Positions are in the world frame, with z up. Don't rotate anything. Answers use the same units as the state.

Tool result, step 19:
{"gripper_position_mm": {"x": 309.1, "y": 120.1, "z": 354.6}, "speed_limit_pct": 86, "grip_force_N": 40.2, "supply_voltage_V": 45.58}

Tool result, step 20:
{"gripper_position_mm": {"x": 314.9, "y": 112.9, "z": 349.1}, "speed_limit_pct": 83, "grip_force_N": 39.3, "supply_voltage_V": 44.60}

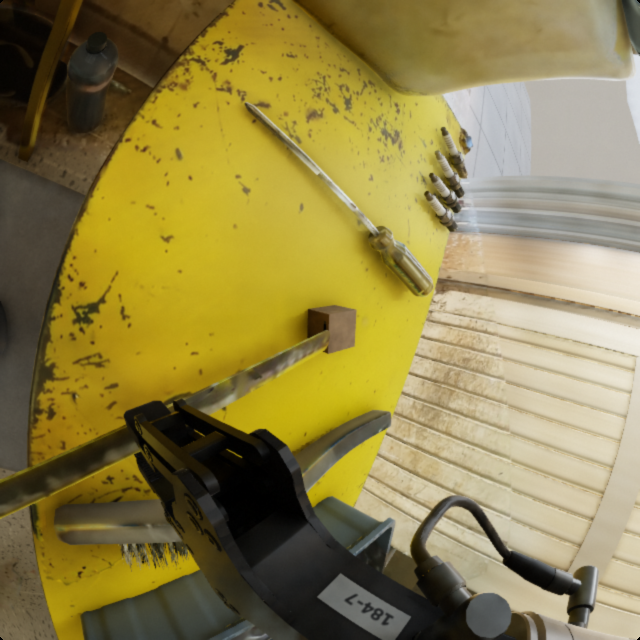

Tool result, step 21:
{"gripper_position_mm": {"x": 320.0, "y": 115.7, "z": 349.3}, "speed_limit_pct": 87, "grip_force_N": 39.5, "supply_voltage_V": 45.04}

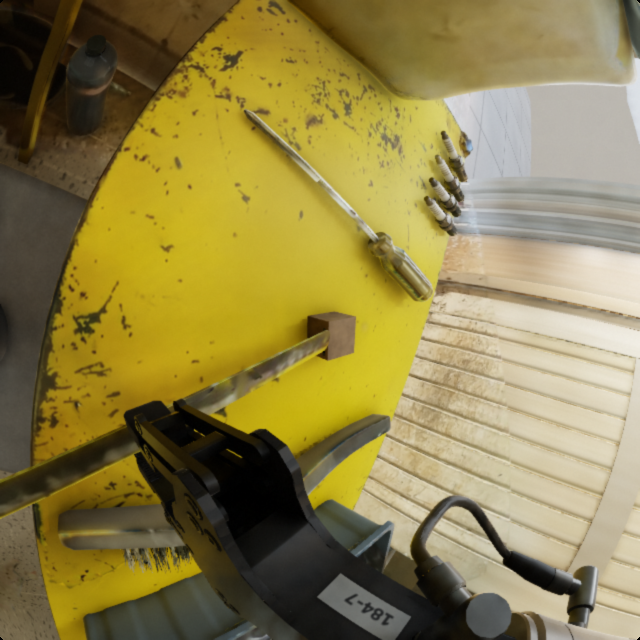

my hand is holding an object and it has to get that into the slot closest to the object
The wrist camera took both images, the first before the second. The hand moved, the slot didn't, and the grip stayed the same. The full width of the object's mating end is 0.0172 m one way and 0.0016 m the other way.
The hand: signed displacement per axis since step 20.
{"x": 5.1, "y": 2.8, "z": 0.2}
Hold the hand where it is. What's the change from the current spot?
{"x": 0.0, "y": 0.0, "z": 0.0}
